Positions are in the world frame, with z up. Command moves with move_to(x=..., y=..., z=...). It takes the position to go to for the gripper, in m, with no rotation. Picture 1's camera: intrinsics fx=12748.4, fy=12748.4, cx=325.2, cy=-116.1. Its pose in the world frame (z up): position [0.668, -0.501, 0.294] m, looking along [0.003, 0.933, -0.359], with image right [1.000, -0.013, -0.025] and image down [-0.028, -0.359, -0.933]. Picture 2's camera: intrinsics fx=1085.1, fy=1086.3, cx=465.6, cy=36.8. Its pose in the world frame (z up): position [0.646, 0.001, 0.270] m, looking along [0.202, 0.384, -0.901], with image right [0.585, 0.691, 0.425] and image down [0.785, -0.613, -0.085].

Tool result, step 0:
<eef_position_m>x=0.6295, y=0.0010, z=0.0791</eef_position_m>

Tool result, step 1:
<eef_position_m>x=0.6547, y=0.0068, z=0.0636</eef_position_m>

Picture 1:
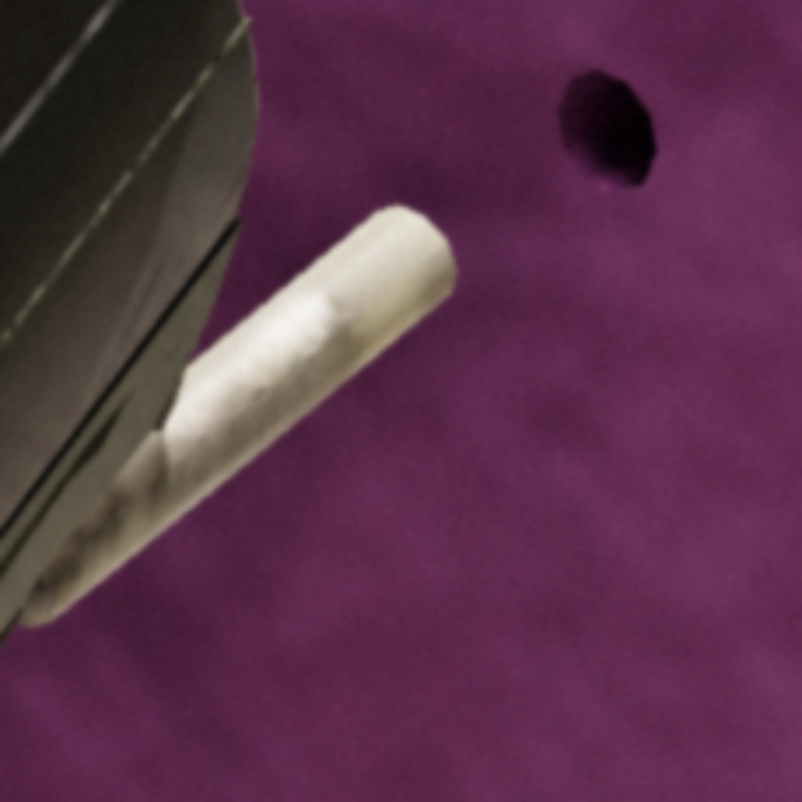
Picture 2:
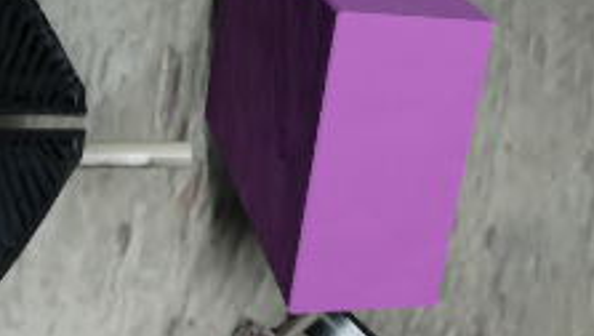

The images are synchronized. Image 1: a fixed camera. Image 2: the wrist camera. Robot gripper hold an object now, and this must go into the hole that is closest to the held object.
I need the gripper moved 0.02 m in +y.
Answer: move_to(x=0.6547, y=0.0268, z=0.0636)
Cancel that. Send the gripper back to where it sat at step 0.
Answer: move_to(x=0.6295, y=0.0010, z=0.0791)
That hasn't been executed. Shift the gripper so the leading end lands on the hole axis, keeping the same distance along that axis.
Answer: move_to(x=0.6529, y=0.0084, z=0.0635)
